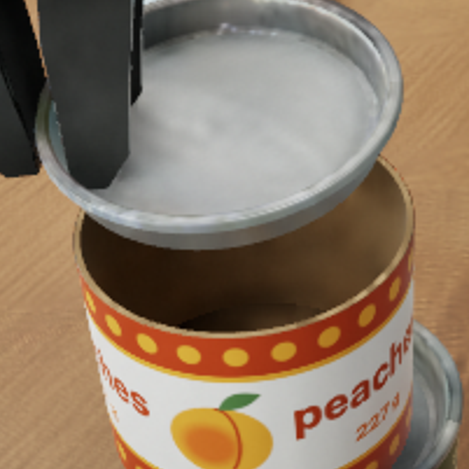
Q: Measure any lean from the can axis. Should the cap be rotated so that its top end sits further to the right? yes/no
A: yes

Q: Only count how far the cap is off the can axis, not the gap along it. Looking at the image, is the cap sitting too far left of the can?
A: Yes

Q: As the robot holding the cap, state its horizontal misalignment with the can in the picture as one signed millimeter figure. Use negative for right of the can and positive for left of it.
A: +2.0 mm

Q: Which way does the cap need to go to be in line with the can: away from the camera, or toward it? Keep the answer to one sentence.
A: It needs to go toward the camera.

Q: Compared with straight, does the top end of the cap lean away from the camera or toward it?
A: toward
